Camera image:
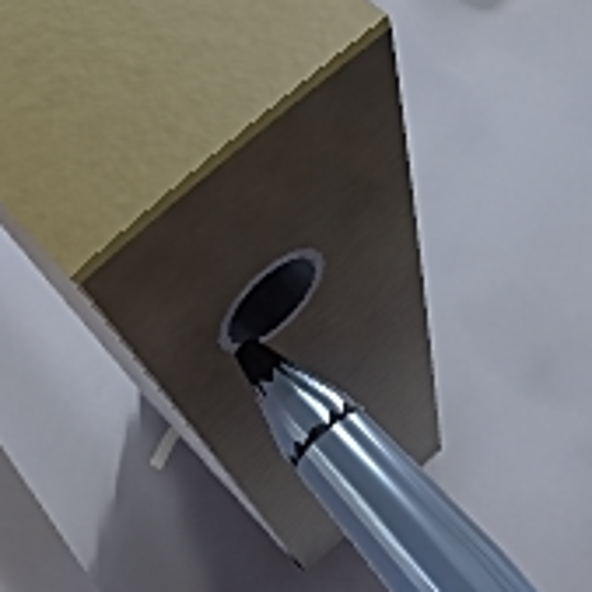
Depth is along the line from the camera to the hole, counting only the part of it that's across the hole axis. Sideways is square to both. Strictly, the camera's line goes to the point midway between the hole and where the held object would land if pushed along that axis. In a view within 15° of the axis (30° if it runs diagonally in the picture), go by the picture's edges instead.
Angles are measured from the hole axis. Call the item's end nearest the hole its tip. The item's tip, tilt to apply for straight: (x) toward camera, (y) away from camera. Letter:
y
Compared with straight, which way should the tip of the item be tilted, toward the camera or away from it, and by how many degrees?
Away from the camera, 4°
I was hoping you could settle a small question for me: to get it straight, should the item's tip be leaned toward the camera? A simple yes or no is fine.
No
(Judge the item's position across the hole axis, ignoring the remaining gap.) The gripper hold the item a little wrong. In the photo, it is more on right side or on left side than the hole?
Left side
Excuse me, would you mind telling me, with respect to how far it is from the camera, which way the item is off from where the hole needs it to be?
Too near the camera
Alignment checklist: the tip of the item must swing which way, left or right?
left
